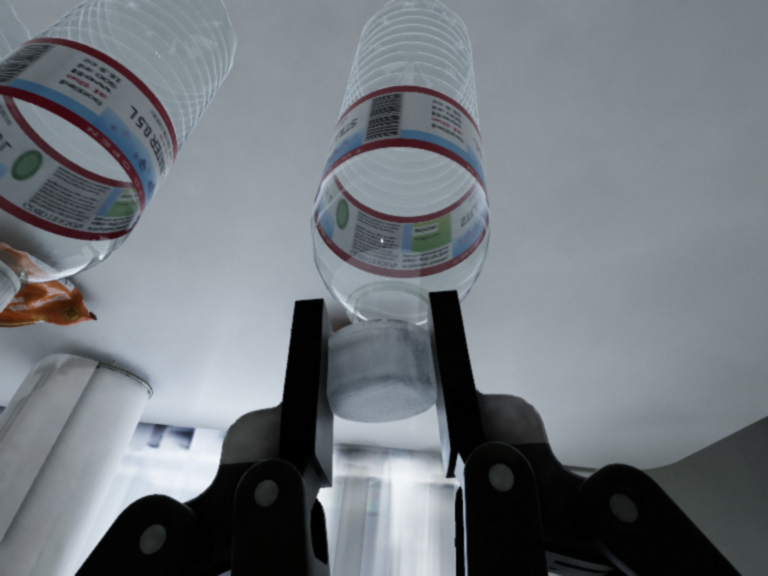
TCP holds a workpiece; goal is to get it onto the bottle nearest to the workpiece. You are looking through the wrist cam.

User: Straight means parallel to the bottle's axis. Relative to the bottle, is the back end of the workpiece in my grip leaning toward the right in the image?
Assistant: Yes
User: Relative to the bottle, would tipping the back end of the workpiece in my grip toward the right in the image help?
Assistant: No
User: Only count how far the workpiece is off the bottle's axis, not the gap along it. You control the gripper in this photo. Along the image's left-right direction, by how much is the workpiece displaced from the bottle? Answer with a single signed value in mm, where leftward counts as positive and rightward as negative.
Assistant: +3 mm
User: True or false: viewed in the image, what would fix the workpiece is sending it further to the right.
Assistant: True
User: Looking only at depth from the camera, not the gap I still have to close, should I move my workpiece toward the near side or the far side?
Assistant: Toward the far side.
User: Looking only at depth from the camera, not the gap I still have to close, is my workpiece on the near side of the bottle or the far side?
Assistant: It's on the near side.
